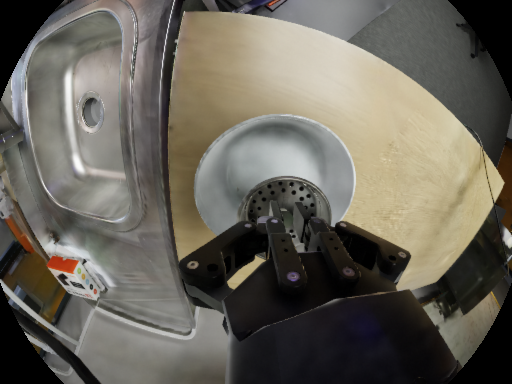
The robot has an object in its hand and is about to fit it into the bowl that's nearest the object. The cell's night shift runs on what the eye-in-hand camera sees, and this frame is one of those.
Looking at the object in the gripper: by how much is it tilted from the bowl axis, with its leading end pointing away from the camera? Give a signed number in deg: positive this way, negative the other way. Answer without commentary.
13

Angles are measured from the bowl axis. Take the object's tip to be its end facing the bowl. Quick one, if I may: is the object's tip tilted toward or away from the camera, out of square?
Away

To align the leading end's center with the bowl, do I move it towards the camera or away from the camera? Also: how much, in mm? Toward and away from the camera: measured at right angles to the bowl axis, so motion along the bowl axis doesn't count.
Away, 3 mm

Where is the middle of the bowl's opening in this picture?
(278, 200)

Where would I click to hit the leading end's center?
(282, 212)

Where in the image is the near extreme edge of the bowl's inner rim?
(259, 117)

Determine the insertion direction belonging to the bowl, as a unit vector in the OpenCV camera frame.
[-0.02, -0.52, 0.85]

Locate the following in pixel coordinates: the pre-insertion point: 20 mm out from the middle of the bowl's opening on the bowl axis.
(280, 211)

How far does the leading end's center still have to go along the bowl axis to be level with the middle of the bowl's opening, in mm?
26 mm

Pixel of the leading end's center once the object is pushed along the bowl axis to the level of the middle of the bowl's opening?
(279, 197)

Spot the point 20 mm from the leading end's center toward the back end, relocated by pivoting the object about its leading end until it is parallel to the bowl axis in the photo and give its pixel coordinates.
(285, 227)
